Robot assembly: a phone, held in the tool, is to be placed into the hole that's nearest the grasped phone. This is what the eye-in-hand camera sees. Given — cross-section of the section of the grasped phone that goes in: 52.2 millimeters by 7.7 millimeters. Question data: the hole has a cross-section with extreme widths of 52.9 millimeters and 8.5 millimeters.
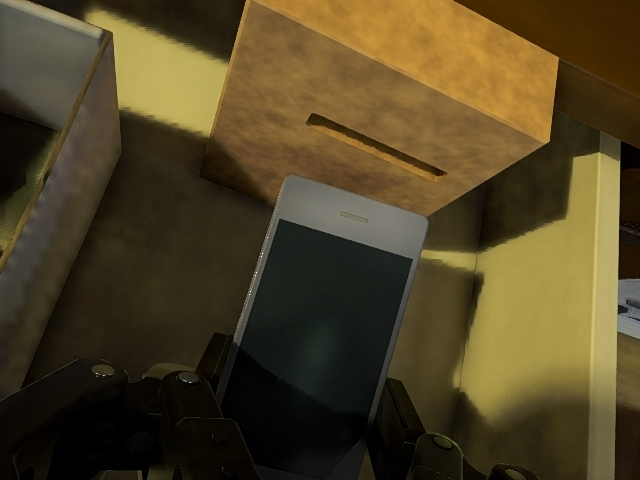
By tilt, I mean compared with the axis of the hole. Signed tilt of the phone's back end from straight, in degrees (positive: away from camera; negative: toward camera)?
+15°
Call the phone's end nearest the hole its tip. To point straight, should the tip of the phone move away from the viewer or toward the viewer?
away
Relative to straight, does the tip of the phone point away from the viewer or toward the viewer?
toward
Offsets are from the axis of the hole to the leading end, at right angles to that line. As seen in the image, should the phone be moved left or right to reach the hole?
Right
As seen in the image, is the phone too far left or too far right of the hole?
Too far left
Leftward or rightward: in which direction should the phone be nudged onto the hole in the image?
Rightward
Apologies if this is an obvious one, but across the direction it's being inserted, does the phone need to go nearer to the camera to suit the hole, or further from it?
nearer
